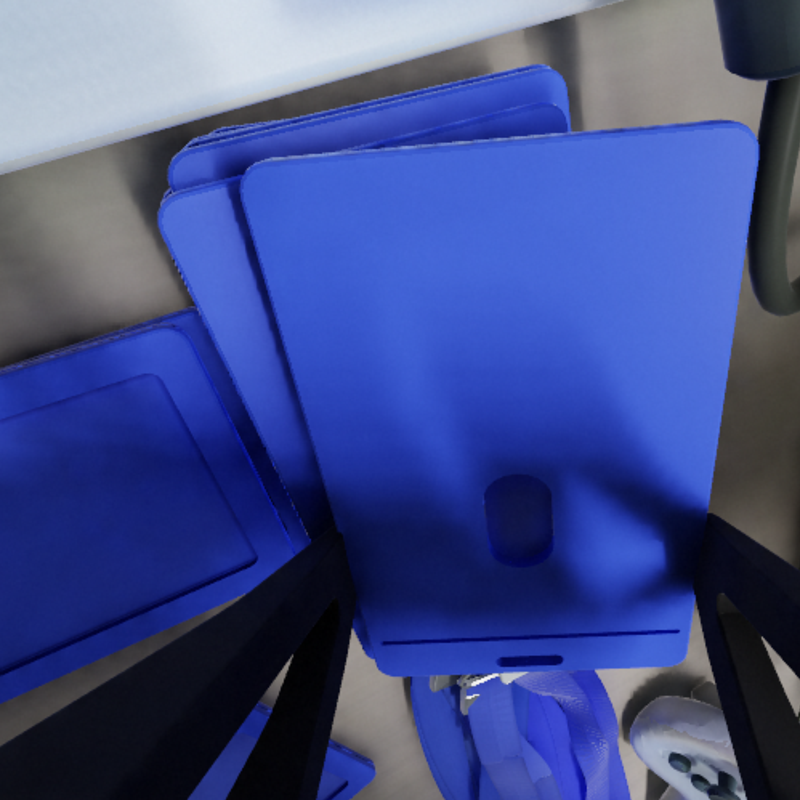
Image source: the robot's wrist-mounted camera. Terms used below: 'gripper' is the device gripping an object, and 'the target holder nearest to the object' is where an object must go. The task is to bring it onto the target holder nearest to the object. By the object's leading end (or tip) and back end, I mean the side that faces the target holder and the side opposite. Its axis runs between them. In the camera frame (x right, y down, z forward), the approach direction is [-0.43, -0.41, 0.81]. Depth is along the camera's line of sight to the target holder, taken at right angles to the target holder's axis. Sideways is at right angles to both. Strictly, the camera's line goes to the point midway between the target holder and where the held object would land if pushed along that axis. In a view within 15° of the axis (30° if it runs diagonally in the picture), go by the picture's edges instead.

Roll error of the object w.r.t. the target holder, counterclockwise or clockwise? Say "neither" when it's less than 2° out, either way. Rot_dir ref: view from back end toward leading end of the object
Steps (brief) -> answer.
Across its leading end, its midline runs from [330, 476] to [707, 454]
Matched to the target holder, that would run from [335, 491] to [708, 438]
So it's rolled about 6° clockwise
Final answer: Clockwise
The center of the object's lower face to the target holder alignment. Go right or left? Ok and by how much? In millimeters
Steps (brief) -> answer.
Leading end at [515, 465], target holder at [453, 427]
Gap along the axis ≈ 18.5 mm
Pushed straight on, it lands at [474, 420]
Its miss has a component of 21.1 px right
Scale that way ≈ 4.82 px/mm
Offset = 21.1 / 4.82 = 4.4 mm
Final answer: Left, 4.4 mm
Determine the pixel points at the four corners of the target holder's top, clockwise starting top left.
[139, 200], [567, 94], [610, 541], [370, 669]
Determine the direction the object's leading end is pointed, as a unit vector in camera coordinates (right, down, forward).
[0.01, -0.50, 0.87]
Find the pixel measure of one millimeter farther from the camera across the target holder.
3.9
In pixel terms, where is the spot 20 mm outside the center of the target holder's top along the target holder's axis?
[495, 478]
